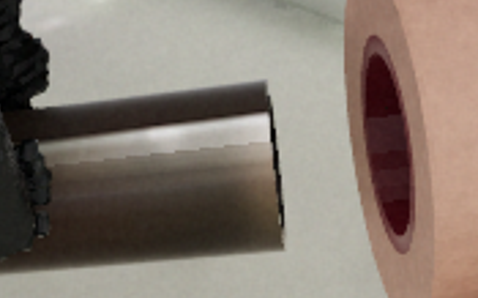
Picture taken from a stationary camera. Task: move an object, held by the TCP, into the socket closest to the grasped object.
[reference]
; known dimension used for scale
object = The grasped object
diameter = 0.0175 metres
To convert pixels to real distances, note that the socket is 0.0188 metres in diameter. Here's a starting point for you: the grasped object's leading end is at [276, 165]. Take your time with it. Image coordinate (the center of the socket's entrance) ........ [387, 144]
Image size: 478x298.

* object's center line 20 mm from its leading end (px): [78, 186]
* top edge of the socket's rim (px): [374, 52]
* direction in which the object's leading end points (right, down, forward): [0.99, -0.11, 0.03]
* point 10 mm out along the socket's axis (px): [291, 158]
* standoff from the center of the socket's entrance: 12 mm
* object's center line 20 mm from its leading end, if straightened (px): [80, 192]
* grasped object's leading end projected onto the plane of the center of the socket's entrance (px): [388, 149]

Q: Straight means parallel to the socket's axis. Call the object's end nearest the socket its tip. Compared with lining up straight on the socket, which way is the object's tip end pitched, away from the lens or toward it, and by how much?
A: Toward the lens, 13°

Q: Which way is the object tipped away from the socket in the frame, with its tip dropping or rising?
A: dropping
